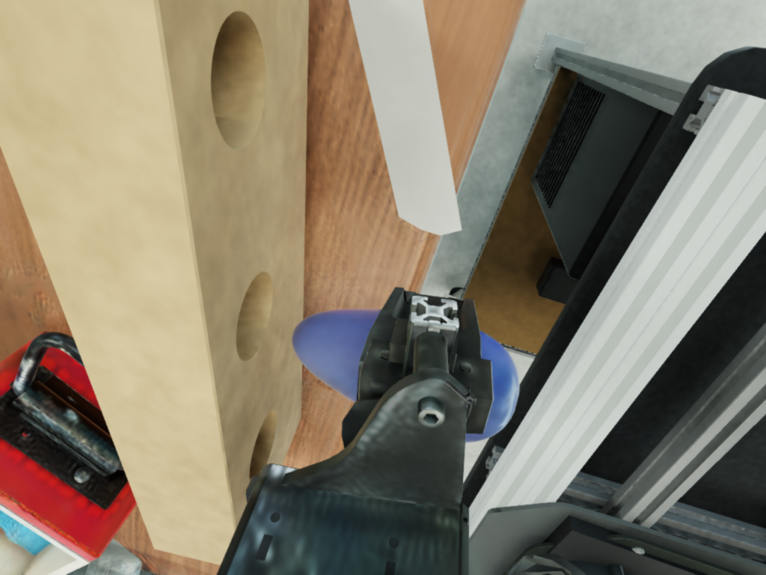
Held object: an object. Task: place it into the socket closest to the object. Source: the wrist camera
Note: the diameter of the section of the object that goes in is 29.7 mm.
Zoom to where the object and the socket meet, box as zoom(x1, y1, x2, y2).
zoom(180, 130, 620, 570)
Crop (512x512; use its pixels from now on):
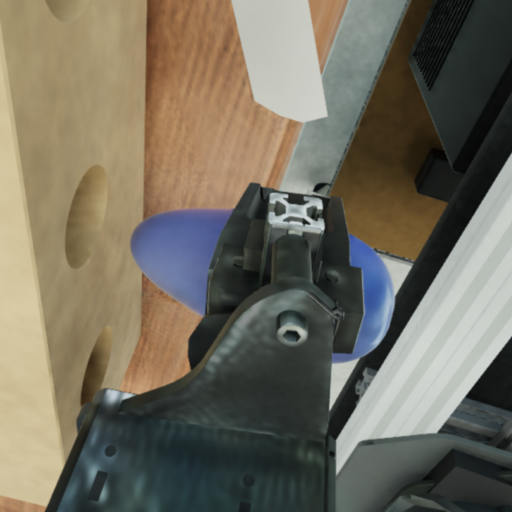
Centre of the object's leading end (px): (133,236)
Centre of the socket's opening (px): (88,216)
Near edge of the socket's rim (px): (69,212)
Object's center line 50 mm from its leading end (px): (283,282)
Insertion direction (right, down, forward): [-0.98, -0.19, 0.07]
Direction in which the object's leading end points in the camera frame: [-0.92, -0.23, 0.31]
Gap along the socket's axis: 15 mm
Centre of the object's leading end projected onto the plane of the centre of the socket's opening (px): (88,226)

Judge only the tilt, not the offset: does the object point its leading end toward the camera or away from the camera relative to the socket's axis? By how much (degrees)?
Away, 14°

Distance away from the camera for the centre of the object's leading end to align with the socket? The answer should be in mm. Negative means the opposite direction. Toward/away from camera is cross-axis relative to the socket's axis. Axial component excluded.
-3

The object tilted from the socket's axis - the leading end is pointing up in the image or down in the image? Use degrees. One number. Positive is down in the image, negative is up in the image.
-5

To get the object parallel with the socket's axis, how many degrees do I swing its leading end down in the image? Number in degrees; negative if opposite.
5
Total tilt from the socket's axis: 14°
